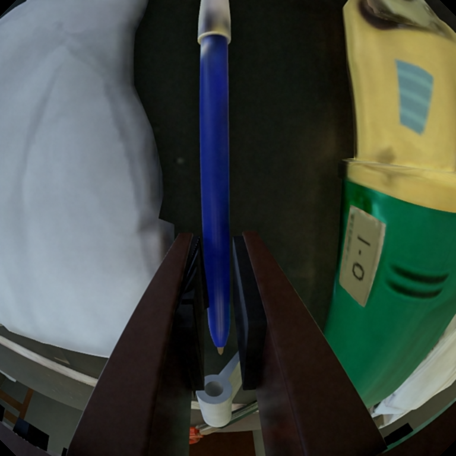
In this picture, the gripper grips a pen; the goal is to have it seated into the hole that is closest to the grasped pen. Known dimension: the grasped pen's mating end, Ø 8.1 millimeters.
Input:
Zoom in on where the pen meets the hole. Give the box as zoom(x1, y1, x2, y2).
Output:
zoom(160, 300, 280, 420)
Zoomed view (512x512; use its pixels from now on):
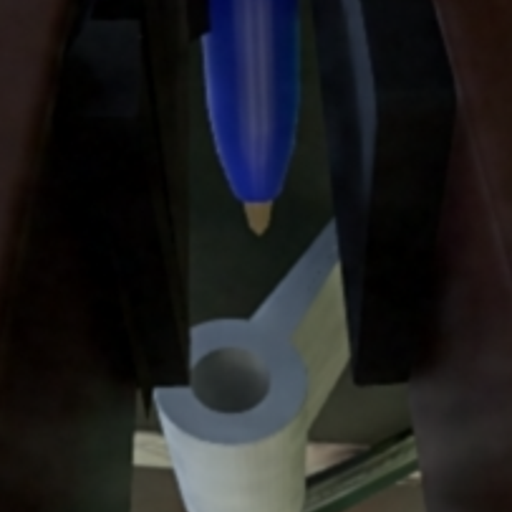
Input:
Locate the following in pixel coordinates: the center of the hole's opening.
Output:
(230, 380)
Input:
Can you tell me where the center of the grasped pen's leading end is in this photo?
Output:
(259, 235)
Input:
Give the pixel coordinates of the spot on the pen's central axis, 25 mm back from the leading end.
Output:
(251, 57)
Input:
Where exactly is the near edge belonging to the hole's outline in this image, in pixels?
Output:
(232, 414)
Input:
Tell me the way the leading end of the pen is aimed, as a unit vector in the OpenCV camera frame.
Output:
[0.01, 0.96, 0.30]
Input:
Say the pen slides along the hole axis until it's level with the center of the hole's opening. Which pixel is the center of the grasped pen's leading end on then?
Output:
(262, 317)
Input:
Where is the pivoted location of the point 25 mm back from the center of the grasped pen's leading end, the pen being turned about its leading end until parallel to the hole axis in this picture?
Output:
(253, 68)
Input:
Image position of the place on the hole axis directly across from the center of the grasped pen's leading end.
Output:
(222, 304)
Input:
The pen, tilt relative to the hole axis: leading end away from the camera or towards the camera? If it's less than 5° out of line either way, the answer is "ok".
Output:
ok
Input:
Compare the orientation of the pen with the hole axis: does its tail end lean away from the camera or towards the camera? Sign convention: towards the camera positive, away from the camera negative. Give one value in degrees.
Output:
-3
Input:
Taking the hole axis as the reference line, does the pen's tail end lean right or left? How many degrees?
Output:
0°
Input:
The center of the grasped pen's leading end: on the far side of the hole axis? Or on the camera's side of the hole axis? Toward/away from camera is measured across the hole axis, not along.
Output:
far side
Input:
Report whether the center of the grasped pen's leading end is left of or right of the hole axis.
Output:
right
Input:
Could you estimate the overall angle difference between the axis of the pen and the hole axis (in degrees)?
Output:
3°
